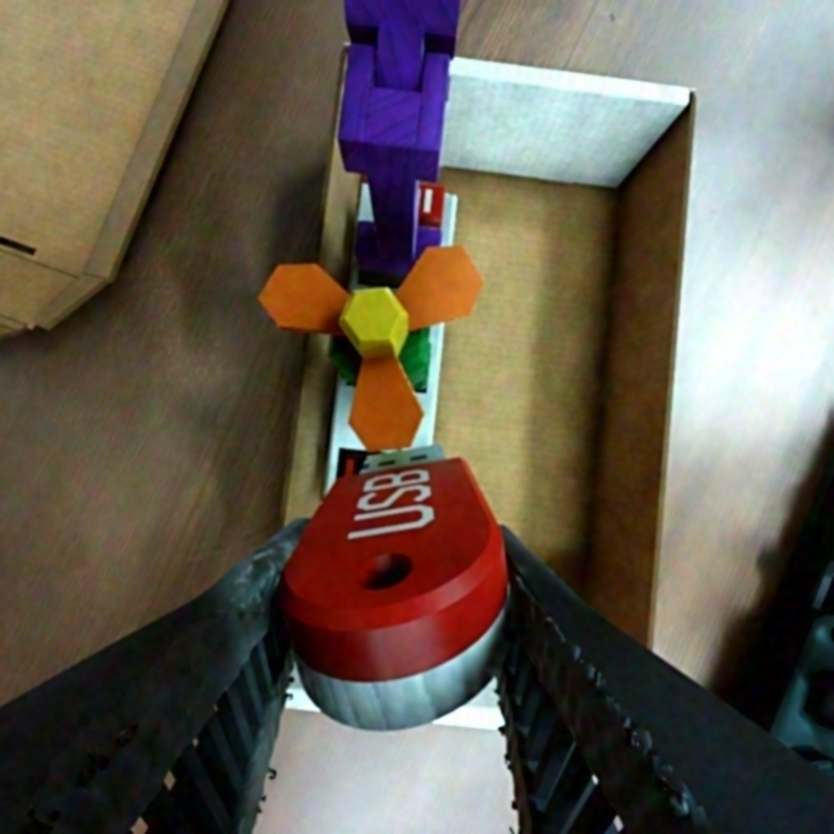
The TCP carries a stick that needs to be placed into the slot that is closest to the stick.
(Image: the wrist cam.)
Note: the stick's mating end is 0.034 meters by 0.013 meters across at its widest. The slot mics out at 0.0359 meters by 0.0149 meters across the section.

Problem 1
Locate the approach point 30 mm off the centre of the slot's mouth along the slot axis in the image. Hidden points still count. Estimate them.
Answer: (370, 480)
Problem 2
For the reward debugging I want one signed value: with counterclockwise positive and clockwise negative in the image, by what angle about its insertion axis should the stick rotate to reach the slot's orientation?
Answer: -16.0°
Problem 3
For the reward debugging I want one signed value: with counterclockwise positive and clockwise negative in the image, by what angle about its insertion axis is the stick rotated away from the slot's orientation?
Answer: 16.0°
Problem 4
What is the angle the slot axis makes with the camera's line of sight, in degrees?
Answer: 8.4
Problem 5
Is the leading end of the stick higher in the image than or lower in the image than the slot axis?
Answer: Higher
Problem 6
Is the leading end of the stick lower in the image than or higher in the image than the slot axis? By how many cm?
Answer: 0.73 cm higher
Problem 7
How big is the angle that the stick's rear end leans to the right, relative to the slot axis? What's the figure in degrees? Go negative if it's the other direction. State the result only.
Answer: -0.5
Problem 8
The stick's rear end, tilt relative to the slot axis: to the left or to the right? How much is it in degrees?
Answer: 0.5 degrees left
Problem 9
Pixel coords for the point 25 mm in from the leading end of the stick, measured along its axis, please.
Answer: (405, 481)
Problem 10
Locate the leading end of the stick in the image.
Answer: (406, 462)
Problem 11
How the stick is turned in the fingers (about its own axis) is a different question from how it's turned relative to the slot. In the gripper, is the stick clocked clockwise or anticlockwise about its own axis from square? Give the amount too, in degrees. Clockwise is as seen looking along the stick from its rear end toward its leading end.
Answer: 12.2 degrees anticlockwise
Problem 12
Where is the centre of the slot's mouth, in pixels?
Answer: (377, 472)
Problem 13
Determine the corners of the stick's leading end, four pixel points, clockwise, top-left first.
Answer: (367, 455), (440, 443), (444, 469), (373, 481)
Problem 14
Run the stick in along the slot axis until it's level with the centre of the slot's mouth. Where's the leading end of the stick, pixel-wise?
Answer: (406, 458)
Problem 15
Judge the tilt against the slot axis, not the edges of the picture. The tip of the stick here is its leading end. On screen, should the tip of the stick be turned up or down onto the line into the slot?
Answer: down
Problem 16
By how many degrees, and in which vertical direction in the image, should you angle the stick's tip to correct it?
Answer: 12.5° down
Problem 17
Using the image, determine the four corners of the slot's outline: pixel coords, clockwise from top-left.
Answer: (342, 451), (416, 459), (412, 493), (338, 485)
